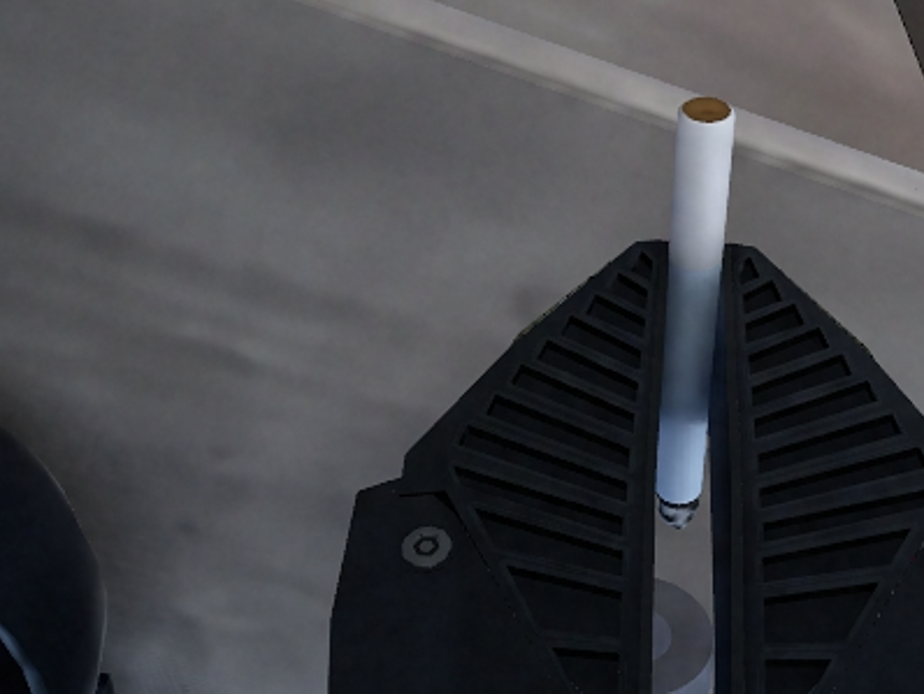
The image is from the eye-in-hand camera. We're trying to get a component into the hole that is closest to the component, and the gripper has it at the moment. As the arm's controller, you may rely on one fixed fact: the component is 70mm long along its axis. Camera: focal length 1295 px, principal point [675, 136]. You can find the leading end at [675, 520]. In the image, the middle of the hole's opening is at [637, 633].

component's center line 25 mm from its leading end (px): [685, 394]
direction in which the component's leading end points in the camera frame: [-0.05, 0.83, 0.55]
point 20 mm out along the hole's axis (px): [646, 534]
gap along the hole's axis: 2.3 cm
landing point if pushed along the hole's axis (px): [664, 634]
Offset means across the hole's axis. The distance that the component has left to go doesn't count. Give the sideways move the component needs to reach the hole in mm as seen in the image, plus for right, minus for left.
-4 mm
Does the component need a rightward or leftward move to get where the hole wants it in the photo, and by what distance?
Leftward, 4 mm
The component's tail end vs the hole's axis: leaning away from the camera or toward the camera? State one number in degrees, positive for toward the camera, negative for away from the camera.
+6
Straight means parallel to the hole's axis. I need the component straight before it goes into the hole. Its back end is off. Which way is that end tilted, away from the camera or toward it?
Toward the camera.
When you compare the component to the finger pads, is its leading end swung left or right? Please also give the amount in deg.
0°
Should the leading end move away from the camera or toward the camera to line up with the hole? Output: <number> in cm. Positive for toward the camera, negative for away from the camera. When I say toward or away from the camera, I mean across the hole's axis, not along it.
0.0
